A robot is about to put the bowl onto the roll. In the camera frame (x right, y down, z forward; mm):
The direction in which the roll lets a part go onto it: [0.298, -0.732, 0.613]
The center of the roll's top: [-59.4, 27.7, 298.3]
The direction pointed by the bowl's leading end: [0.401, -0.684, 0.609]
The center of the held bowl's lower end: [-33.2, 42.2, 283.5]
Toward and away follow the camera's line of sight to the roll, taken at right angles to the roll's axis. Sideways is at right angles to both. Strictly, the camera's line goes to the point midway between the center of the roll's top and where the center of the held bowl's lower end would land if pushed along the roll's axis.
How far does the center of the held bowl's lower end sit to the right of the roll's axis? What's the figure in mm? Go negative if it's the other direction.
28.5
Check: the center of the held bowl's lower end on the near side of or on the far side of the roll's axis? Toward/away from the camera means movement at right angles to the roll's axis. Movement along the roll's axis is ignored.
near side
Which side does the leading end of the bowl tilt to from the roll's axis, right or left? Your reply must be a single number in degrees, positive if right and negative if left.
6.5
